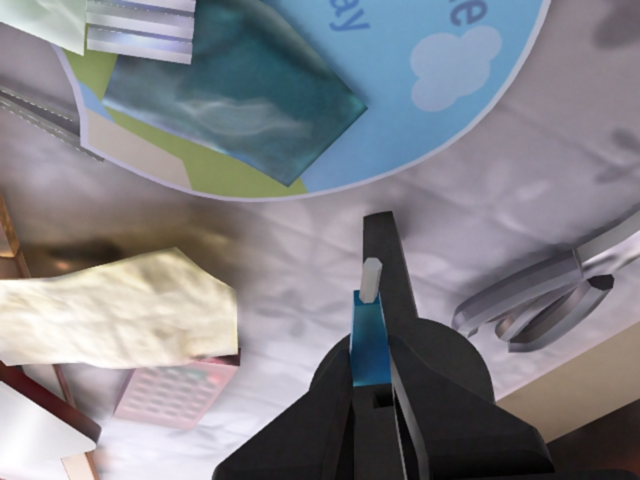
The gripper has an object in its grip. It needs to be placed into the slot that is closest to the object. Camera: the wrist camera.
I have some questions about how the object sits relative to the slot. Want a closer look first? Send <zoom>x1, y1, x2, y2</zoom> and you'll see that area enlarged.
<zoom>250, 230, 500, 480</zoom>
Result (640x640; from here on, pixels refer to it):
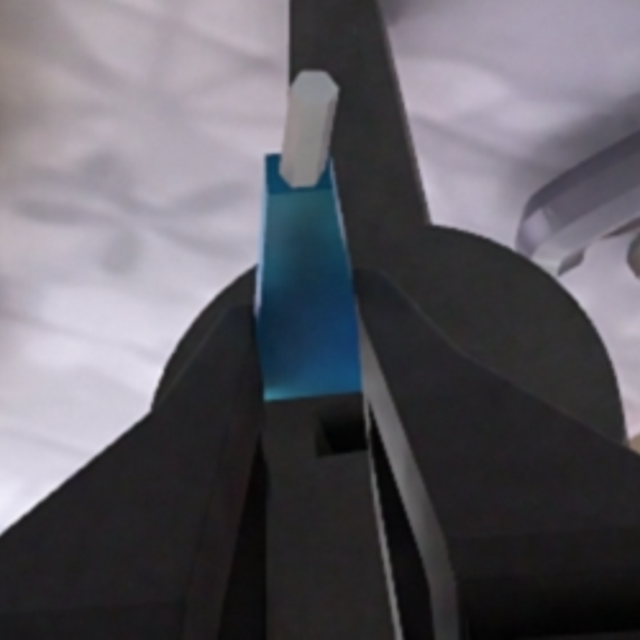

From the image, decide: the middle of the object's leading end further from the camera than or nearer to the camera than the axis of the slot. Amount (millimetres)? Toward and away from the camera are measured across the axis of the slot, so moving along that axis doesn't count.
7.1 mm nearer

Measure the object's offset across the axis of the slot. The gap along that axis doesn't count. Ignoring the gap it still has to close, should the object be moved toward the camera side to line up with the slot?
No

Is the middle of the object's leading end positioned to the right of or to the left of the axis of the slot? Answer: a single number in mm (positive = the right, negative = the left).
-5.0

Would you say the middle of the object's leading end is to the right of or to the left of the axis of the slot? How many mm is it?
5.0 mm left

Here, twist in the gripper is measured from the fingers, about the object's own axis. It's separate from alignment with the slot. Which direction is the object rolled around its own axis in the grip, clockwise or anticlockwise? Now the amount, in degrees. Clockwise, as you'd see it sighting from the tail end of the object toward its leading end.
1.1° clockwise

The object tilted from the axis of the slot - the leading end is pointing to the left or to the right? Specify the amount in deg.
11.2° left

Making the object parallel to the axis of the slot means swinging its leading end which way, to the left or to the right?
Right
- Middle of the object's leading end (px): (310, 380)
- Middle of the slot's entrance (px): (374, 422)
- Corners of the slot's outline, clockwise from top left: (311, 406), (432, 388), (438, 439), (315, 457)
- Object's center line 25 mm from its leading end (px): (306, 256)
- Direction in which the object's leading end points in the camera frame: [0.08, 0.66, 0.74]
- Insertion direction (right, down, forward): [0.28, 0.64, 0.72]
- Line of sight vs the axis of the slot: 29.3°
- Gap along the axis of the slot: 27.1 mm
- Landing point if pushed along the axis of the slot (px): (357, 484)
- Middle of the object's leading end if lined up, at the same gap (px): (329, 314)
